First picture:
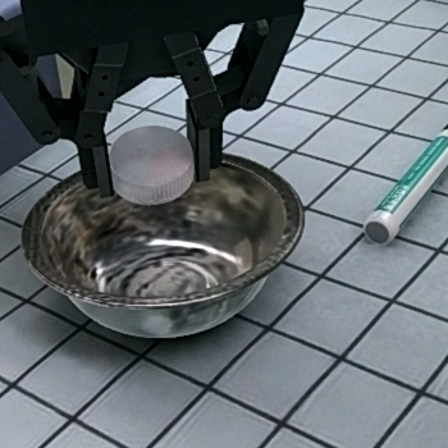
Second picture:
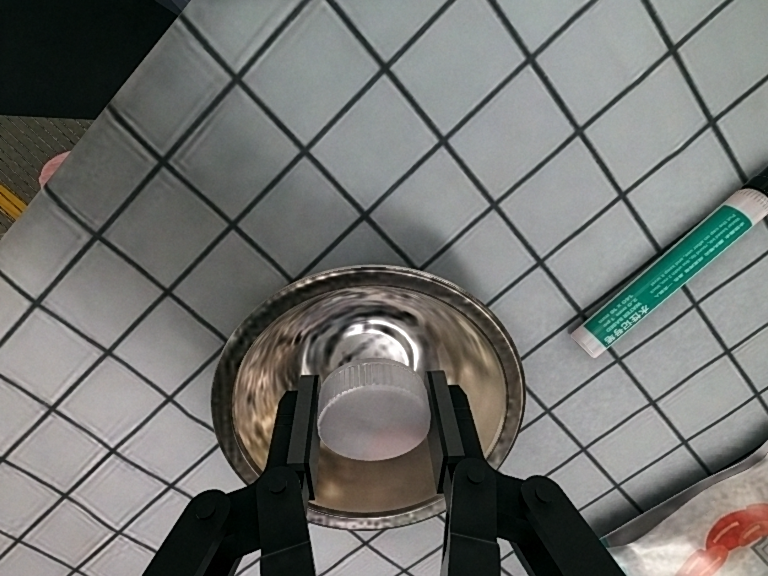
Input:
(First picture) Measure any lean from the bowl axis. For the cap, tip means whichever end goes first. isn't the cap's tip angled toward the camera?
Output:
no
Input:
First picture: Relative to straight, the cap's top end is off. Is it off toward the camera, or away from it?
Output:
toward
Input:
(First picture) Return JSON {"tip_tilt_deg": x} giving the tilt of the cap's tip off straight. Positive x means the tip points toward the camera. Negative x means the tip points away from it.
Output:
{"tip_tilt_deg": -13}
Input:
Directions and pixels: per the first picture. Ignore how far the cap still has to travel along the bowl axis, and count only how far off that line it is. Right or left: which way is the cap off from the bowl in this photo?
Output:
It's off to the left.
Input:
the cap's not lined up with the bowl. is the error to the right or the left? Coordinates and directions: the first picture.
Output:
to the left
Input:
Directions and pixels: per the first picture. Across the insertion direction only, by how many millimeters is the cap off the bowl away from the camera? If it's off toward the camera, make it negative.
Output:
+17.9 mm
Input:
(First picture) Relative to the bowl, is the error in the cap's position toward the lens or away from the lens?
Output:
Away from the lens
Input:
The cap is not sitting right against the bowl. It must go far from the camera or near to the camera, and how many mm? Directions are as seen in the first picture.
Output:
Near to the camera, by 17.9 mm.
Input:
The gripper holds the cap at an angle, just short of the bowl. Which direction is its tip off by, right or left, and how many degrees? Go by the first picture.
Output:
Left, 2 degrees
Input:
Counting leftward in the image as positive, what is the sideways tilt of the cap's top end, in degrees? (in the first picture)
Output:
-2°
